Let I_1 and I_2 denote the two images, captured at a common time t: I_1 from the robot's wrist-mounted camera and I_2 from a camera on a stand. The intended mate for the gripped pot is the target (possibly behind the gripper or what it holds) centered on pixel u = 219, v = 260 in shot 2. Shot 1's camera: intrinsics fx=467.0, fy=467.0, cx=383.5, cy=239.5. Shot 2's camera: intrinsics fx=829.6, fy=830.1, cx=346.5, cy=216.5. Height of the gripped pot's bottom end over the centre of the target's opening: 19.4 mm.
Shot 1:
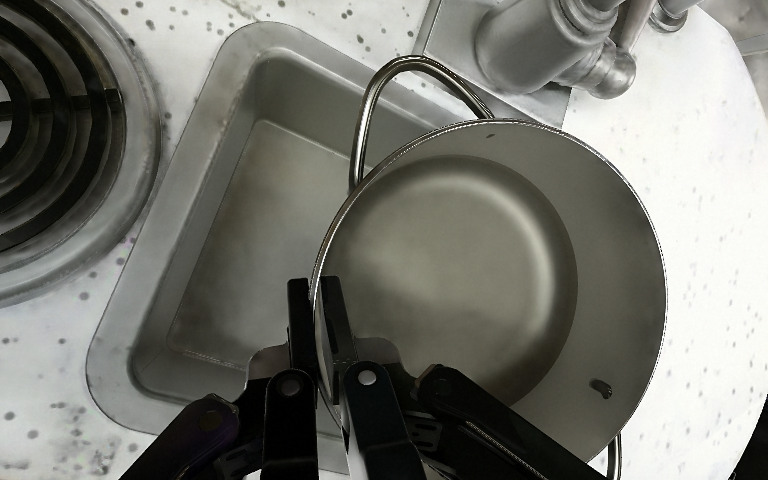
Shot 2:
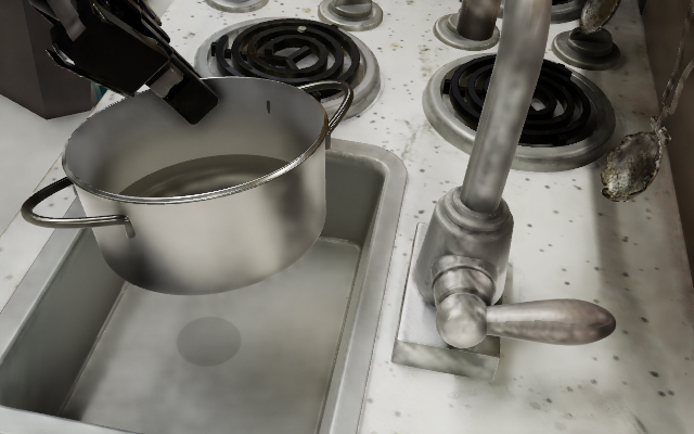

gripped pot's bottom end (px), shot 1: [443, 286]
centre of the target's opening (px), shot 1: [423, 284]
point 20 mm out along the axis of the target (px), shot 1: [442, 285]
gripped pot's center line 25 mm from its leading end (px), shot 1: [463, 295]
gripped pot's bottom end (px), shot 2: [216, 234]
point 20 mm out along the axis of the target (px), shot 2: [218, 233]
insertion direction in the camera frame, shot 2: [-0.08, 0.74, 0.66]
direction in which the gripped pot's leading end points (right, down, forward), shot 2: [0.08, 0.84, 0.54]
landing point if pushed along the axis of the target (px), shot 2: [217, 260]
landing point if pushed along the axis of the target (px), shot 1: [424, 285]

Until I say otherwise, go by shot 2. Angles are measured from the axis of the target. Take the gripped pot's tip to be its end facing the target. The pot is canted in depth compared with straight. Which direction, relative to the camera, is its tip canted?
Toward the camera

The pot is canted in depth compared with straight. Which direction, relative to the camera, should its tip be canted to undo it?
Away from the camera

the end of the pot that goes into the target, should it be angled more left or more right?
left

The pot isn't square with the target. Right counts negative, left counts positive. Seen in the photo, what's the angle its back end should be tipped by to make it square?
-7°

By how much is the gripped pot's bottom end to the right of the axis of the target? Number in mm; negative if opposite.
-1

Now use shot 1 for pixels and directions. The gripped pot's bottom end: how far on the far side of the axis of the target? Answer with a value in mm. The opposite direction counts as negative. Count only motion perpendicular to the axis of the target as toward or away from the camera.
1
